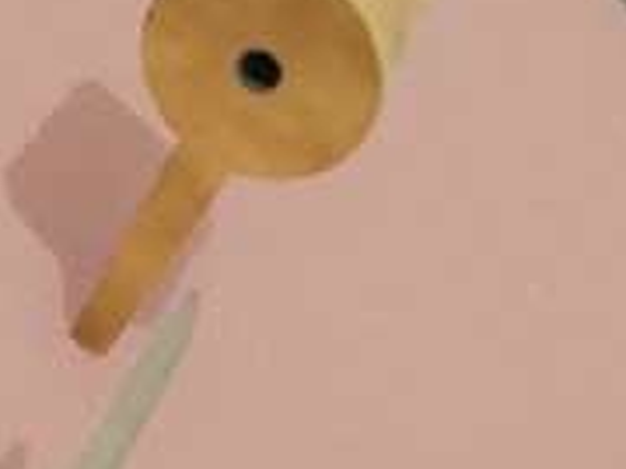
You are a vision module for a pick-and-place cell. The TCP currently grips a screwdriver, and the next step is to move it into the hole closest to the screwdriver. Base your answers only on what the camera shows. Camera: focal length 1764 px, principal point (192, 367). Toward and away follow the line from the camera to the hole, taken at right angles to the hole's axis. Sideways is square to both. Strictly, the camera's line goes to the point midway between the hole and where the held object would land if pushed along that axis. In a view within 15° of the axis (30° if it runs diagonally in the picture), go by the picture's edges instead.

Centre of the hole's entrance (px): (259, 70)
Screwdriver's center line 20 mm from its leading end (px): (133, 403)
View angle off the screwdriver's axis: 36 degrees
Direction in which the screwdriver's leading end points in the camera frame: [0.29, -0.55, 0.78]
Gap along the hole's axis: 32.0 mm
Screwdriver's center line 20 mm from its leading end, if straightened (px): (131, 405)
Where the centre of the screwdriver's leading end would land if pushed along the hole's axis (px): (275, 153)
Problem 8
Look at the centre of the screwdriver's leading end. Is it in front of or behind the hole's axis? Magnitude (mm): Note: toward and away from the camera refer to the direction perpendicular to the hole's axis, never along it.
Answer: Behind, 8.3 mm
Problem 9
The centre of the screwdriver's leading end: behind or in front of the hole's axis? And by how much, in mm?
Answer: Behind, 8.3 mm
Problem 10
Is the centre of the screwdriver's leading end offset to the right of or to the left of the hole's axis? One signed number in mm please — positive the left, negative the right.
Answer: -6.6
